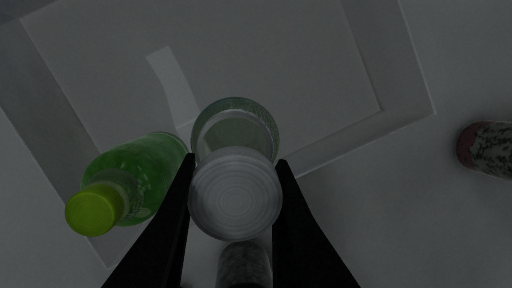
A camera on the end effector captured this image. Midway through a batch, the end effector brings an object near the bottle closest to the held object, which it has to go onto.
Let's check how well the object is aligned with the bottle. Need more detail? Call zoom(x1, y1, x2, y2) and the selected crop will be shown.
zoom(110, 50, 340, 280)
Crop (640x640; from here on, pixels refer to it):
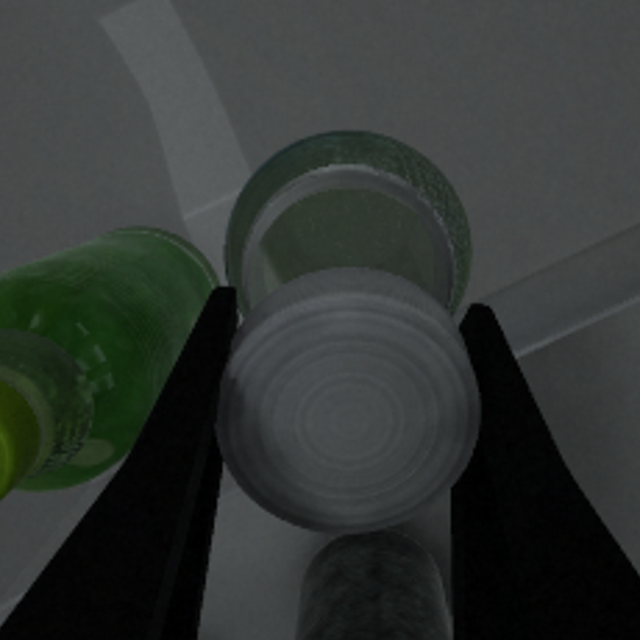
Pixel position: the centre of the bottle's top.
[349, 288]
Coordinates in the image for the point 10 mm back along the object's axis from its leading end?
[349, 414]
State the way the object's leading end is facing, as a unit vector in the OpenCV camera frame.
[-0.09, -0.29, 0.95]
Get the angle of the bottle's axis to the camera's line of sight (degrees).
12°
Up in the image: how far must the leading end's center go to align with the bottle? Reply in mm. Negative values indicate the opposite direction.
14
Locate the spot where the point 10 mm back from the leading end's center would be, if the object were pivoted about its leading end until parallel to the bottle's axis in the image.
[348, 406]
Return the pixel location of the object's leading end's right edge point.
[470, 380]
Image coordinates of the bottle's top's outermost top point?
[348, 187]
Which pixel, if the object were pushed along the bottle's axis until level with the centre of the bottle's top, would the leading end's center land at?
[349, 368]
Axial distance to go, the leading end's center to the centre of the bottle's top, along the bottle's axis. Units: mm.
Unclear from nearly end-on: roughly 0 to 10 mm. A look from the side would help.
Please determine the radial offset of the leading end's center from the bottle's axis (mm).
14 mm
